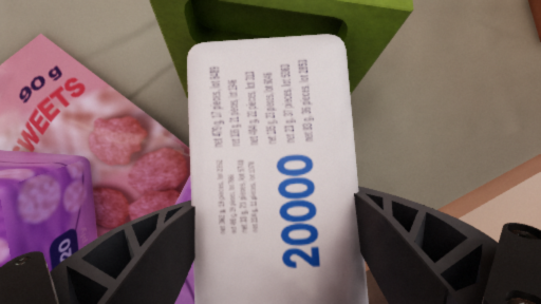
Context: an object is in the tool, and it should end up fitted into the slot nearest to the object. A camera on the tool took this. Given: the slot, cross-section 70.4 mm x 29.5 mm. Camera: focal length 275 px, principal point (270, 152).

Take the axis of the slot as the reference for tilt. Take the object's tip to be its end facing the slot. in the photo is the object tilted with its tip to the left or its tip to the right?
left
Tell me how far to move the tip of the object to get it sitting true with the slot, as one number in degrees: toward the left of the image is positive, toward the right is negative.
-9°
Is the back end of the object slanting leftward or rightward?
It slants rightward.
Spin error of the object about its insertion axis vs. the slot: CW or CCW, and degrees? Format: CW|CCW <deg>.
CCW 7
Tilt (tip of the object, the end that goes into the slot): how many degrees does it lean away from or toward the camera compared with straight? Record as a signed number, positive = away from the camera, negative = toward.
-13°
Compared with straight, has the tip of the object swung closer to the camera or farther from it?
closer
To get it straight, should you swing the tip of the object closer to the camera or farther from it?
farther
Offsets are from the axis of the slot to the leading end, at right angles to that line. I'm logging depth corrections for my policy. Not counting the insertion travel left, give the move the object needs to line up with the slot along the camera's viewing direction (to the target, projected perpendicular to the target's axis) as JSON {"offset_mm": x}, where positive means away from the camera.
{"offset_mm": -1.6}
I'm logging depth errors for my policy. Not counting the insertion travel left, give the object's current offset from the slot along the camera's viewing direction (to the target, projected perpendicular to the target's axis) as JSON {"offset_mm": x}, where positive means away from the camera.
{"offset_mm": 1.6}
